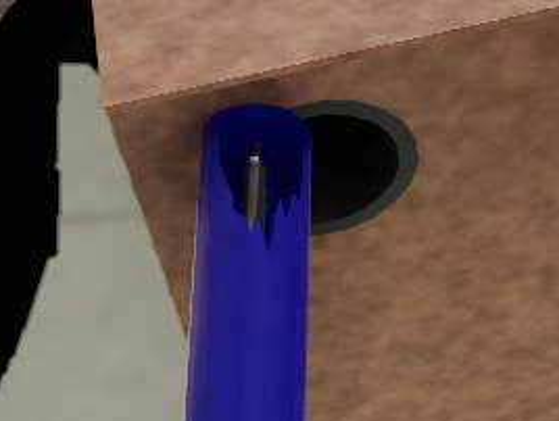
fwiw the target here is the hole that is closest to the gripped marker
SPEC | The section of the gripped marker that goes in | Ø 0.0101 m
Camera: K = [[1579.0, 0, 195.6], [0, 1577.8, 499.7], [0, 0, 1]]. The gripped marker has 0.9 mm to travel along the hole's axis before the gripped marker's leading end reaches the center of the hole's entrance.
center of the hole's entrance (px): (319, 171)
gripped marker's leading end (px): (256, 138)
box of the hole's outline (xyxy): [239, 114, 399, 224]
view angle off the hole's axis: 49°
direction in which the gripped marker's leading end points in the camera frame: [0.05, -0.88, 0.47]
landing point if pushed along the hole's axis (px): (255, 130)
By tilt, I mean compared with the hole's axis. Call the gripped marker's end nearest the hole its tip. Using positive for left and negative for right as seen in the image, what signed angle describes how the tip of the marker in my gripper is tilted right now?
-9°
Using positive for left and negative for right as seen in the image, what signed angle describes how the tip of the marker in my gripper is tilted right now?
-9°
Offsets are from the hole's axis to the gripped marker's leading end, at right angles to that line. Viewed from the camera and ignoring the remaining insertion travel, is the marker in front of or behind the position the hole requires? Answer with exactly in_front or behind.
in_front
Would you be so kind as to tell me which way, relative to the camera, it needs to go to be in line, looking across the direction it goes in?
Away from the camera
